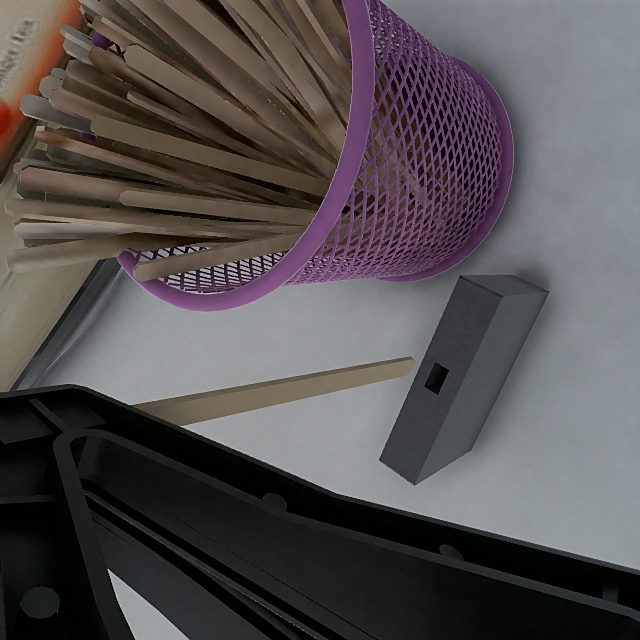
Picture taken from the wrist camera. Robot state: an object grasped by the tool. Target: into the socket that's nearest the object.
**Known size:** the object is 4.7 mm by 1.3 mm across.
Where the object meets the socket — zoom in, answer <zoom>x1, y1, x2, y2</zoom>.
<zoom>300, 280, 520, 500</zoom>
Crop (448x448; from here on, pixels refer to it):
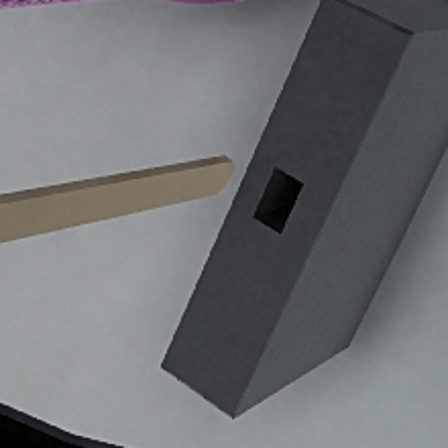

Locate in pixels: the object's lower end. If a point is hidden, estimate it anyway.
(226, 173)

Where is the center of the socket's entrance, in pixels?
(277, 200)

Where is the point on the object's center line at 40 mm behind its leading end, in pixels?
(16, 215)

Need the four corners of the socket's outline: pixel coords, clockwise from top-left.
(275, 166), (304, 183), (280, 234), (252, 217)

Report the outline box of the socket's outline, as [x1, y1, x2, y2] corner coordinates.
[252, 166, 304, 234]

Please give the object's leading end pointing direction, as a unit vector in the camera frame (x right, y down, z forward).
[0.60, -0.04, 0.80]

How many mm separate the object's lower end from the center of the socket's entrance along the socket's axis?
24.4 mm

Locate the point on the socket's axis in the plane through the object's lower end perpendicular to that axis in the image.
(191, 229)

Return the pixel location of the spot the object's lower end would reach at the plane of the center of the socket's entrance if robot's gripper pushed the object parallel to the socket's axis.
(310, 151)

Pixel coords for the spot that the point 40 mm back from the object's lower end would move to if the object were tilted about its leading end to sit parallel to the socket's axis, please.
(24, 228)

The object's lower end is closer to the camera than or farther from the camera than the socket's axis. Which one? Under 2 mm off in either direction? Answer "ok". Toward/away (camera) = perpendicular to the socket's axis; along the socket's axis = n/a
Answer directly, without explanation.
Closer

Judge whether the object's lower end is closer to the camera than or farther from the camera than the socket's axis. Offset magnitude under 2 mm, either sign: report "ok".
Closer

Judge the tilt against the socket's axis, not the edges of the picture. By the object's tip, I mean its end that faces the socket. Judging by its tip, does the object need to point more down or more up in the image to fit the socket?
up
